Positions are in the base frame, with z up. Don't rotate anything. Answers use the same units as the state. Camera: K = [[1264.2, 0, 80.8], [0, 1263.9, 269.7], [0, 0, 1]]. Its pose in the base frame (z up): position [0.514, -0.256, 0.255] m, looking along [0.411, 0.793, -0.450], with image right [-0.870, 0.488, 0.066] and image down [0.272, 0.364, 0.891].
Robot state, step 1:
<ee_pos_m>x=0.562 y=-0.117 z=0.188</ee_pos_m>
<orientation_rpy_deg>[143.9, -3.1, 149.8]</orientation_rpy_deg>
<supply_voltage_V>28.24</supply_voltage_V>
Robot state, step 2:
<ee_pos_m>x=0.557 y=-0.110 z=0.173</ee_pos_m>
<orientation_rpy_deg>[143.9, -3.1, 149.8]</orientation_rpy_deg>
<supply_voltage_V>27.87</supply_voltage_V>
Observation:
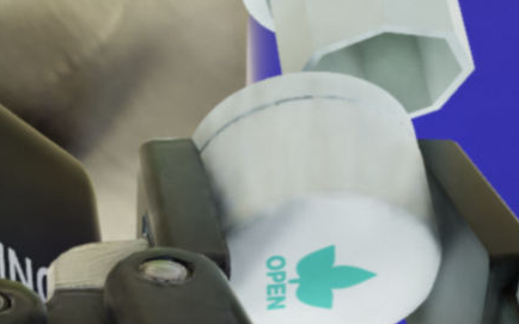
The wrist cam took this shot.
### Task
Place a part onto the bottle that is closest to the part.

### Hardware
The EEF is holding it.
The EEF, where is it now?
x=0.557 y=-0.110 z=0.173
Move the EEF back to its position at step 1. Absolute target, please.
x=0.562 y=-0.117 z=0.188
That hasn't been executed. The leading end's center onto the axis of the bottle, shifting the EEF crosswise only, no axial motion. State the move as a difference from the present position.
x=-0.011 y=0.003 z=0.000
